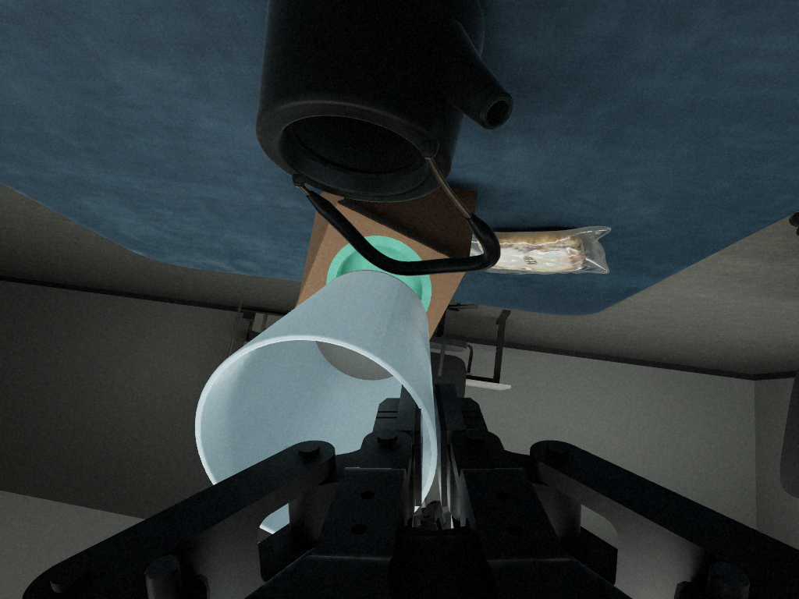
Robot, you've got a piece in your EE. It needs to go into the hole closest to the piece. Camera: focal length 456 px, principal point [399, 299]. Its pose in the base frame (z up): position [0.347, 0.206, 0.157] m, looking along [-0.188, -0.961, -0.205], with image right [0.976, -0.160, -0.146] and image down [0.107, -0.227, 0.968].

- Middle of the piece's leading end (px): [369, 327]
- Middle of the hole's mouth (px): [378, 289]
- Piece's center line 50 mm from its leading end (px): [349, 369]
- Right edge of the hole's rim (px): [422, 291]
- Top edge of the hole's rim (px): [377, 245]
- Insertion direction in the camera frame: [0.16, -0.29, 0.94]
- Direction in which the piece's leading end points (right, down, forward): [0.10, -0.30, 0.95]
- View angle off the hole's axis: 20°
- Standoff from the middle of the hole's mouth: 93.2 mm
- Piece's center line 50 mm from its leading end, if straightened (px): [342, 368]
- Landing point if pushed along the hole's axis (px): [397, 282]
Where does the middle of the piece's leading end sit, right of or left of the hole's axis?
Right
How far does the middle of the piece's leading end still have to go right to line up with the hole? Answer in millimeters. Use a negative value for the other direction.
-14.6
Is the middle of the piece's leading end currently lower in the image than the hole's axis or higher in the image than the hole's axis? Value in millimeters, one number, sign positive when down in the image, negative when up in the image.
-5.6
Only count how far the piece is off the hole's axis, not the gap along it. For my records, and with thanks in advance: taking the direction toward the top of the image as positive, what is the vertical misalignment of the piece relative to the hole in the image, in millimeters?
+5.6 mm
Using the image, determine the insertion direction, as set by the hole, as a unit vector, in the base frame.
[-0.05, -0.87, -0.50]
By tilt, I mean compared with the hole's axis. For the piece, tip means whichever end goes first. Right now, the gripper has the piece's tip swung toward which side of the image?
Left
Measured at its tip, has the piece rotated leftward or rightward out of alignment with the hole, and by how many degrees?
Leftward, 3°
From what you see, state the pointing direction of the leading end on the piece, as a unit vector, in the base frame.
[-0.11, -0.86, -0.50]
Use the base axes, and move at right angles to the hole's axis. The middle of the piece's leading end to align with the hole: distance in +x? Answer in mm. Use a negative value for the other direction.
-14.3
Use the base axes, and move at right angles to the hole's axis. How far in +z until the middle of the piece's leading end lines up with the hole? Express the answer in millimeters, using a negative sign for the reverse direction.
5.8
